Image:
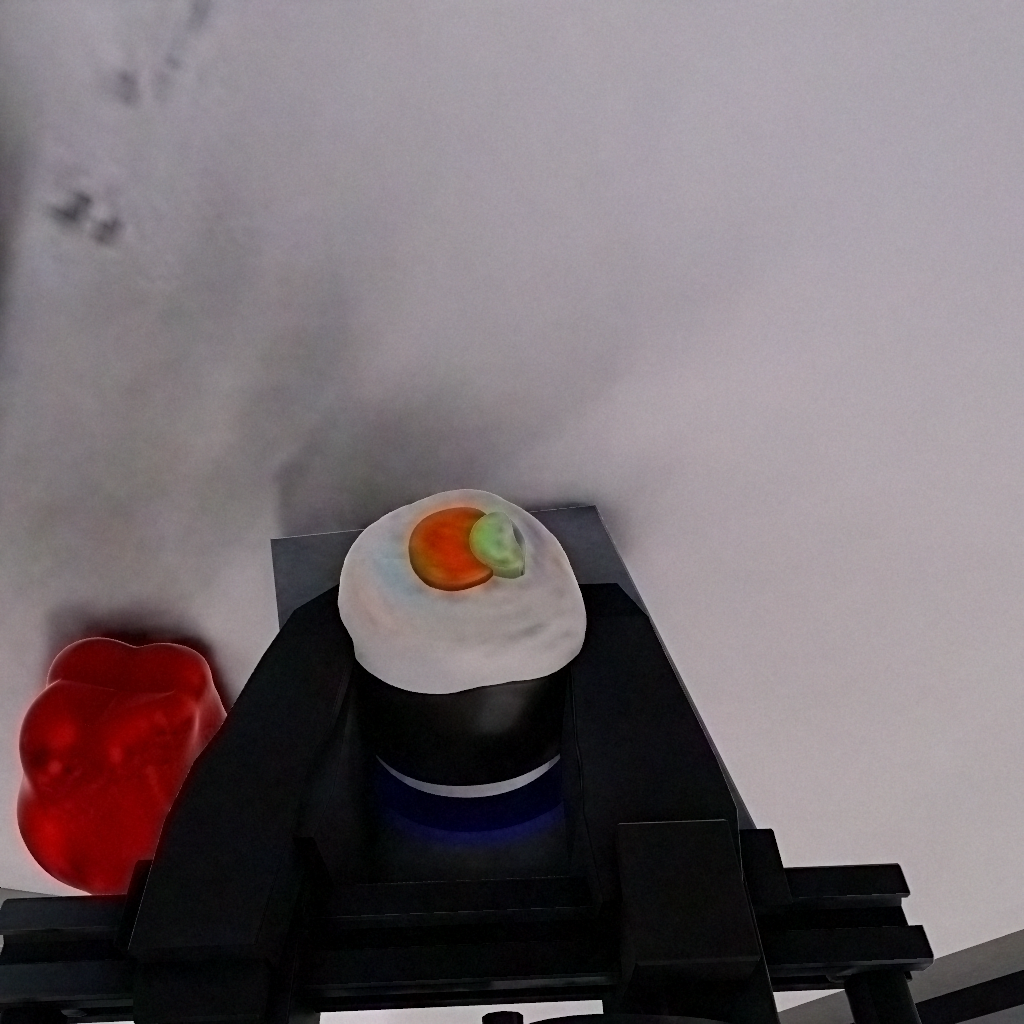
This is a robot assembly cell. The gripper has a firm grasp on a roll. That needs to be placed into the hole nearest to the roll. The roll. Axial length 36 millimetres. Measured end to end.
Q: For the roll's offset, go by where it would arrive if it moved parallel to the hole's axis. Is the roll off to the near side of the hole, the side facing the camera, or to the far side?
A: far

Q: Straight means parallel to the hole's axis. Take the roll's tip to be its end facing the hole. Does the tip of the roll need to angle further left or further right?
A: Further left
